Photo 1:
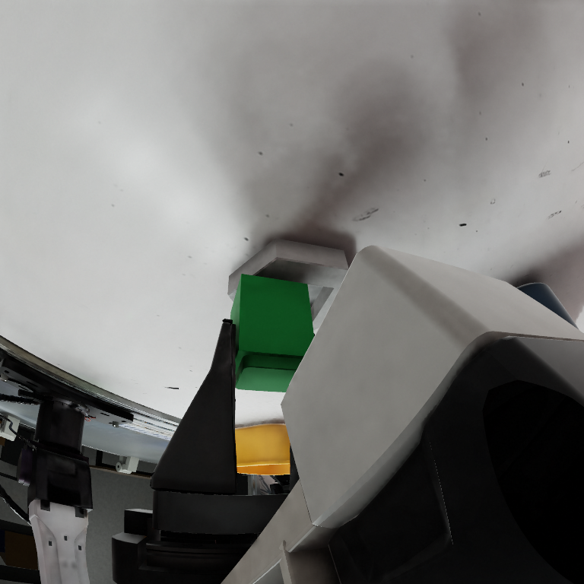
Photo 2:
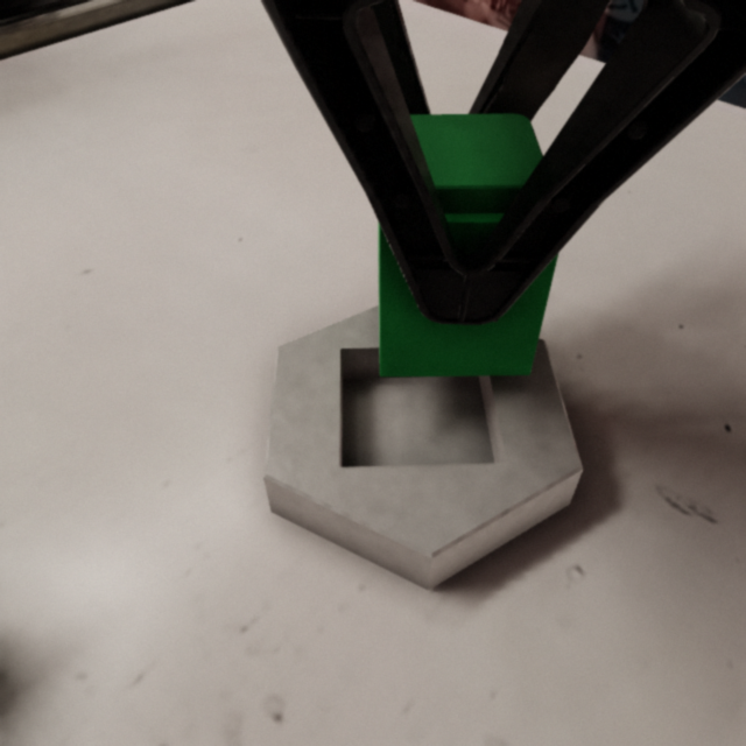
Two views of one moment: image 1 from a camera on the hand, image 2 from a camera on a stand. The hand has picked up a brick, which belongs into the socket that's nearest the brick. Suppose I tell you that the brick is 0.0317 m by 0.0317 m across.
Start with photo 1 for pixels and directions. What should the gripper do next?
Shift the brick 14.1 mm to the right and 13.0 mm away from the viewer. Then slide it straight in.
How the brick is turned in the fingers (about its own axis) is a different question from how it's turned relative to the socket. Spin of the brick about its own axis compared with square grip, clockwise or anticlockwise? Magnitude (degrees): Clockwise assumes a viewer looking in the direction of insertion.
0 deg
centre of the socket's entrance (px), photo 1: x=294, y=303
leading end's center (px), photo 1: x=266, y=299
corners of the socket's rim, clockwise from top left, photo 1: x=272, y=279, x=334, y=288, x=312, y=322, x=258, y=316
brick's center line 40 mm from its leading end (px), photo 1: x=269, y=374
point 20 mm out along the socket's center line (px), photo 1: x=297, y=335
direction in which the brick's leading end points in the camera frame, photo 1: [-0.07, -0.79, 0.61]
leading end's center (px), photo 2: x=448, y=325
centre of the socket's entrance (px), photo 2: x=417, y=401
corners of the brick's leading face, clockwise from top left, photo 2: x=378, y=282, x=508, y=280, x=530, y=375, x=379, y=377
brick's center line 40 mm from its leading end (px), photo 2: x=464, y=163
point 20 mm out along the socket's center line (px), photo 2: x=421, y=333
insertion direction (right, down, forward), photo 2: [0.01, 0.68, 0.73]
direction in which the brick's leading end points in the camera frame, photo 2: [0.01, 0.69, 0.73]
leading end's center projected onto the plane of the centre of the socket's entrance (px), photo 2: x=446, y=343
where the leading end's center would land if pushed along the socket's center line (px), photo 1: x=266, y=289
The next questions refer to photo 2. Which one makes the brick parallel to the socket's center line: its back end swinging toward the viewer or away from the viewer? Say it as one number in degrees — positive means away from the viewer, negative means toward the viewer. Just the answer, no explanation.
0
